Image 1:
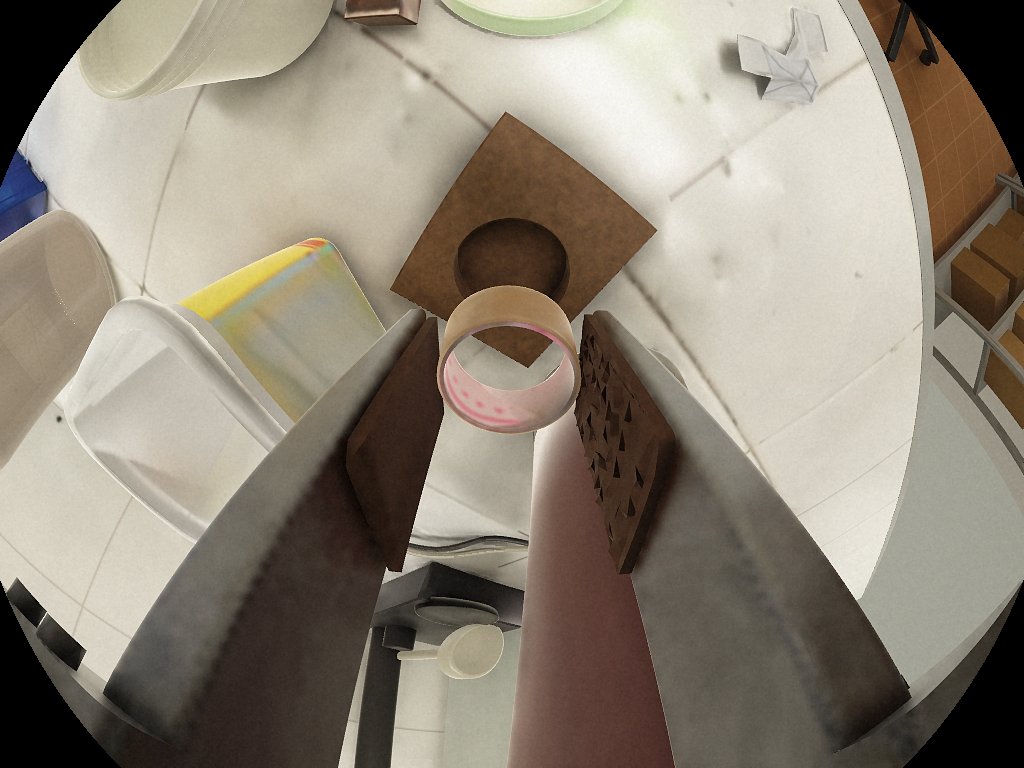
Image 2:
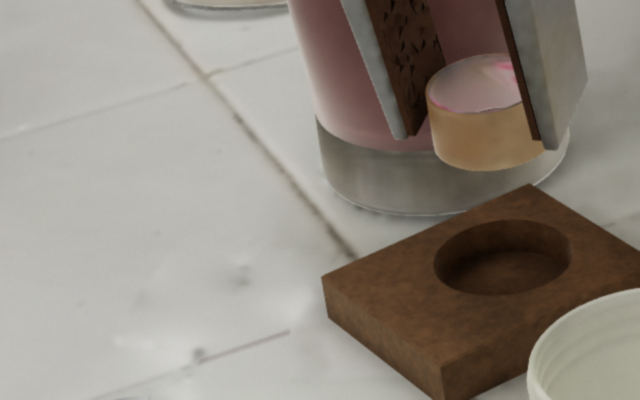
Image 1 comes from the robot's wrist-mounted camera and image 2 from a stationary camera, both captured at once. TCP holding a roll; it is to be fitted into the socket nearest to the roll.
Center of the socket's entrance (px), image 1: (511, 274)
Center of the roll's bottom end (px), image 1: (508, 345)
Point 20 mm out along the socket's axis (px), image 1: (510, 304)
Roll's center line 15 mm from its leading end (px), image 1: (507, 381)
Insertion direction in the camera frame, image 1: [0.01, -0.65, 0.76]
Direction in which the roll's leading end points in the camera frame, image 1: [0.00, -0.60, 0.80]
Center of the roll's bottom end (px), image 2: (495, 137)
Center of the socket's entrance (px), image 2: (504, 256)
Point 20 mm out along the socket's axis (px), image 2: (495, 190)
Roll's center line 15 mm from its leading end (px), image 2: (487, 87)
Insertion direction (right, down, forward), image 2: [0.15, 0.86, 0.49]
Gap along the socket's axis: 33 mm
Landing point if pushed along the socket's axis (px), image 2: (510, 248)
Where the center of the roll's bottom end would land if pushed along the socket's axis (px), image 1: (510, 286)

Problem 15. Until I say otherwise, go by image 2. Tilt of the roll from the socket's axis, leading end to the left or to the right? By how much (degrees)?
Right, 2°

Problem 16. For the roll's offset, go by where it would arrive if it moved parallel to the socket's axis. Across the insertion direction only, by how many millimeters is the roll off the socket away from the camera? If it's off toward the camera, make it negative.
+4 mm

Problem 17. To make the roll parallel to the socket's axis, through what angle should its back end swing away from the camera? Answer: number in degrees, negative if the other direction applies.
3

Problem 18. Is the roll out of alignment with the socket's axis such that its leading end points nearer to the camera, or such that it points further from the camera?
Further
